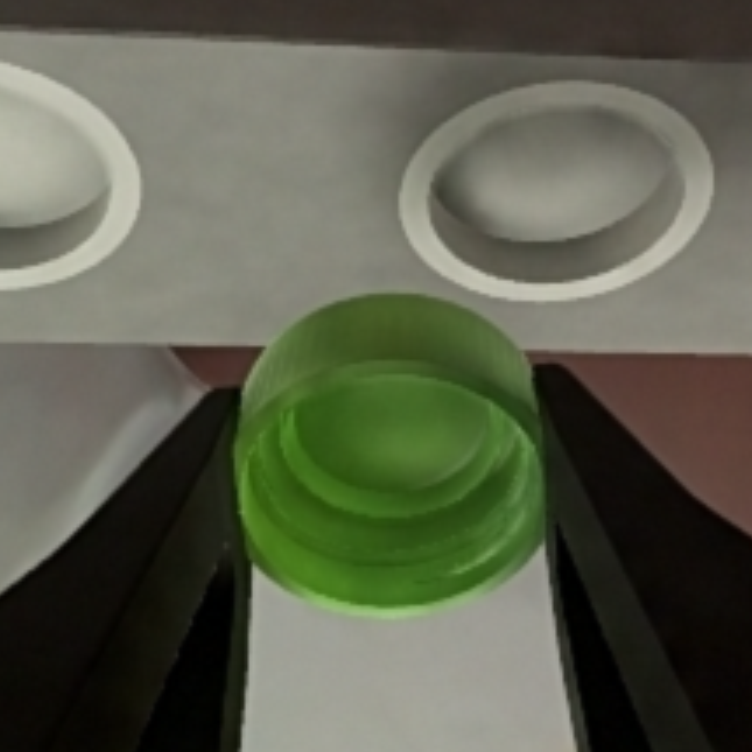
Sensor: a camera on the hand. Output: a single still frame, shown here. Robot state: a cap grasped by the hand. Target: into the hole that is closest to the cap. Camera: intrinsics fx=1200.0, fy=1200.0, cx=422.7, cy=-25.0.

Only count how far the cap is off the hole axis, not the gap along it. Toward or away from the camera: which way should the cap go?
Away from the camera
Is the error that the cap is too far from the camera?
No
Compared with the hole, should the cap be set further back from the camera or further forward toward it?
Further back
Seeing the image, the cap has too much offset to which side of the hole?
The left
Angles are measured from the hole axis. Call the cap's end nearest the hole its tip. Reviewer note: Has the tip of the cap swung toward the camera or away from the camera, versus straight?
The tip has swung 15° away from the camera.
